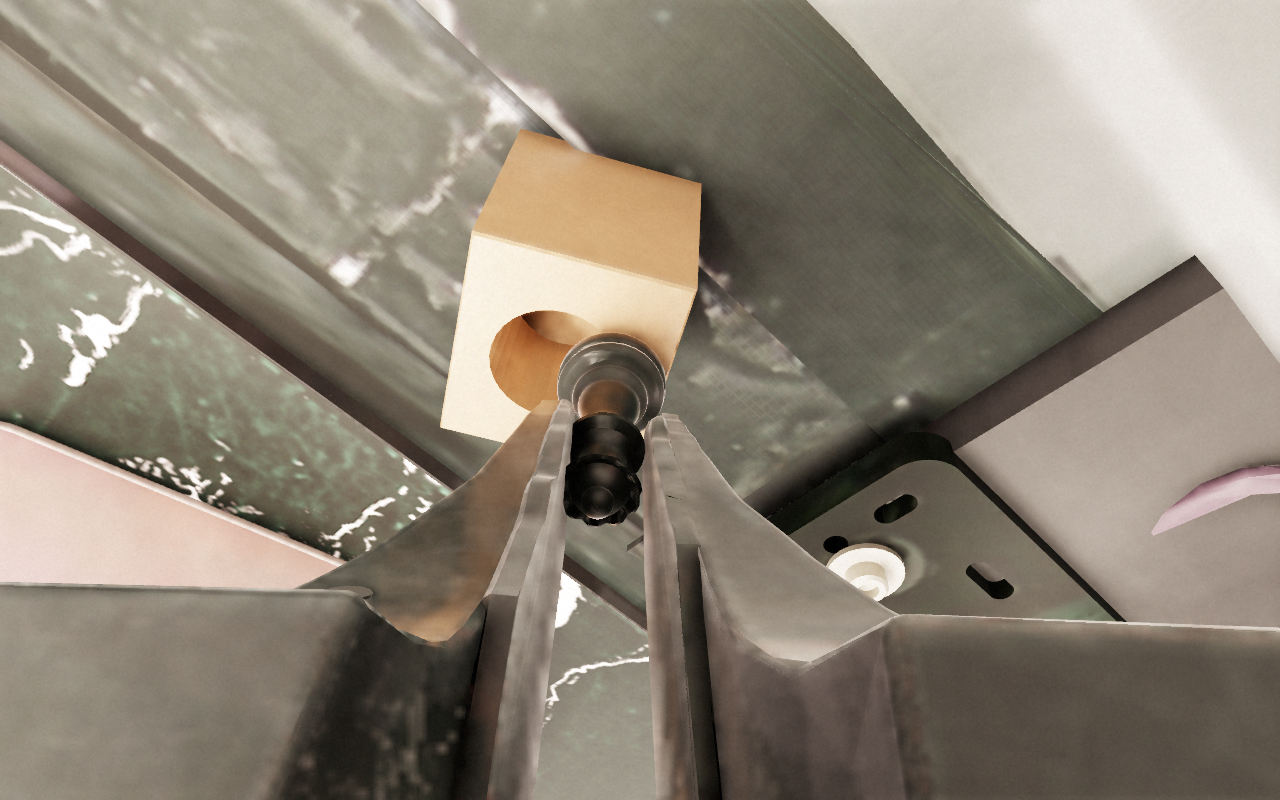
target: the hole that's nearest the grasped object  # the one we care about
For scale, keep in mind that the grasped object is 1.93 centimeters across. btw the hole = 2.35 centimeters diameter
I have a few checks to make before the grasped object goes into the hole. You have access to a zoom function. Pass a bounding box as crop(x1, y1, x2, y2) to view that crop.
crop(340, 210, 800, 670)
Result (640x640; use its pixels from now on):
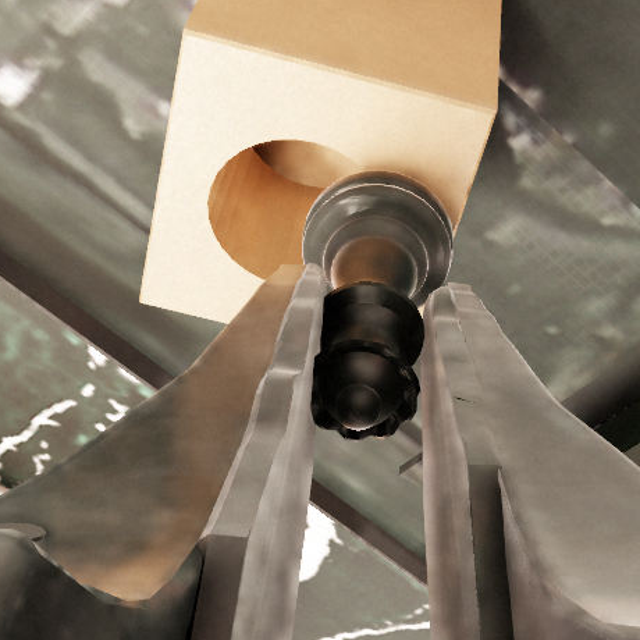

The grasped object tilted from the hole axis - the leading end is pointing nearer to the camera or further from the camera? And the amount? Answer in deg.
10° further

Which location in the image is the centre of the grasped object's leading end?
(378, 237)

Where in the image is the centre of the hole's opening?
(296, 216)

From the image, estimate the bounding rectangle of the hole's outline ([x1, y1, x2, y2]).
[208, 139, 386, 288]

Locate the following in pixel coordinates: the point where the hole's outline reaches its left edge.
(207, 198)

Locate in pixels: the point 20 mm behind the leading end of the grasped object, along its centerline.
(369, 313)

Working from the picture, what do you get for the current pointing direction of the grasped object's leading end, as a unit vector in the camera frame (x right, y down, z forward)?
[0.03, -0.46, 0.89]

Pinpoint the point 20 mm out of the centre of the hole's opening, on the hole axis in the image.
(272, 312)

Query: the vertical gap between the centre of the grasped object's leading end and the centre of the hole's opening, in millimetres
2.7

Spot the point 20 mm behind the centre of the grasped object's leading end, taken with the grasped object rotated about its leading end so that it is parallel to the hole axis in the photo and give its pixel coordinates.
(362, 336)

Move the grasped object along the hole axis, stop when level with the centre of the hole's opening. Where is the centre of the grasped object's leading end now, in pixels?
(380, 225)
